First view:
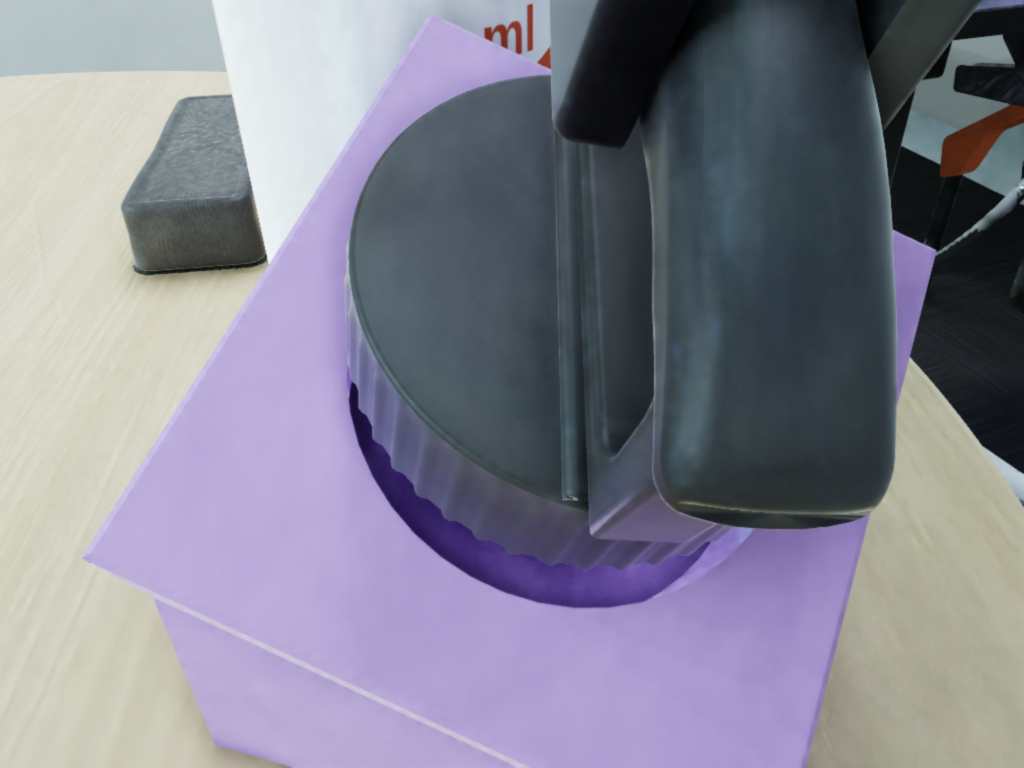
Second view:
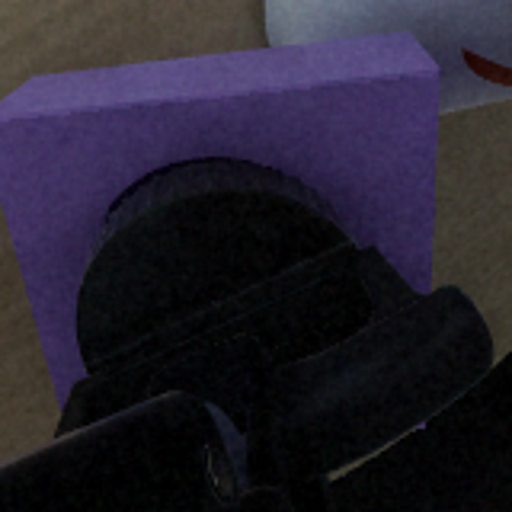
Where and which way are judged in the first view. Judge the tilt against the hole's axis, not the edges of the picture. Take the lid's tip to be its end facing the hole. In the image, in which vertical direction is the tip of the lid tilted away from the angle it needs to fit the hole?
Down
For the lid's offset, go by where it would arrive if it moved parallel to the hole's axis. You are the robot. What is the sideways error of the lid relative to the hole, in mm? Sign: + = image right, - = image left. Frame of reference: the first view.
-1 mm
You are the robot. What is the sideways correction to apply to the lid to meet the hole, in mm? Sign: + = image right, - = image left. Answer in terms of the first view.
+1 mm
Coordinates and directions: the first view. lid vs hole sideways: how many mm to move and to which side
1 mm, right
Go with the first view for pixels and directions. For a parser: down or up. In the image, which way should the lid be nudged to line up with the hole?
down
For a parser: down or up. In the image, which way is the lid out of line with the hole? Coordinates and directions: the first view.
up
